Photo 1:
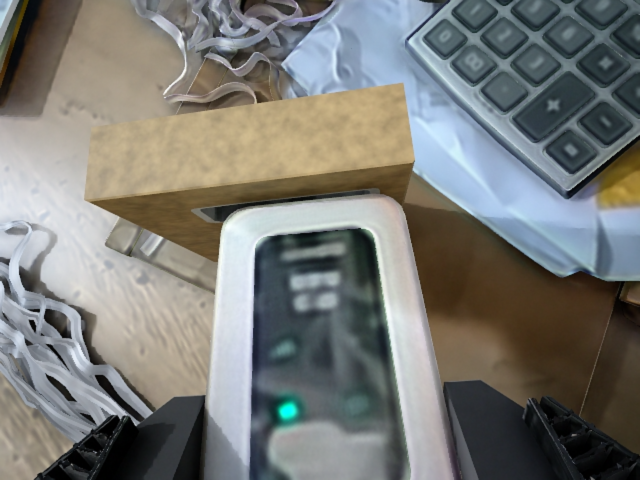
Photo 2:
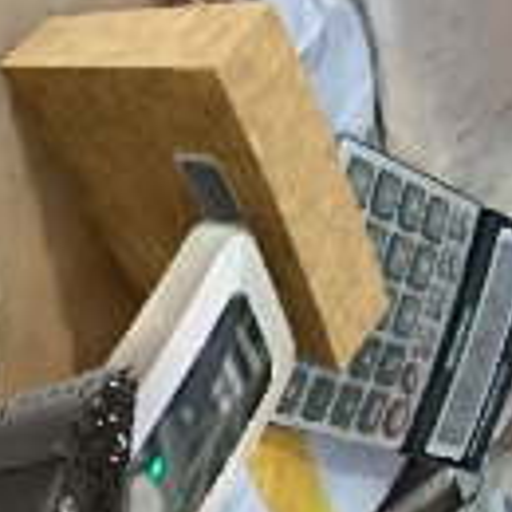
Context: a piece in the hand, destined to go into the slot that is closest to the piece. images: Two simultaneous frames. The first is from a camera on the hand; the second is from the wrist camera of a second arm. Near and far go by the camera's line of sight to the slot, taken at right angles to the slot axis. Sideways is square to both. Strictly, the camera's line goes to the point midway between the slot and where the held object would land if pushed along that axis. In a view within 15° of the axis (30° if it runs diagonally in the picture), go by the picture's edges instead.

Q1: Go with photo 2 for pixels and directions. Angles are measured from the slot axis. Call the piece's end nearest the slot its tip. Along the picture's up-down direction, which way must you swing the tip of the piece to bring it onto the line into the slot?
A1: Downward

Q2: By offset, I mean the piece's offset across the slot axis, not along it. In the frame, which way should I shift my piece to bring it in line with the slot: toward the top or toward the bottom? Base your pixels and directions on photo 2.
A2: top

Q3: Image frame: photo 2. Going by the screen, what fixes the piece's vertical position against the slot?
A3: Bring it higher

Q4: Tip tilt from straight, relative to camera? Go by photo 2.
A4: 9.0° away from the camera.

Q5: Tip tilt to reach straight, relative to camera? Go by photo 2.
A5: 9.0° toward the camera.

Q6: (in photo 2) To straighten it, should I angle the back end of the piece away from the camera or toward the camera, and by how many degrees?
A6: Away from the camera, 9.0 degrees

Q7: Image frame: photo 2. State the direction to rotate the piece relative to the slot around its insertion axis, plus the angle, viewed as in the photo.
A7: counterclockwise, 1.7°
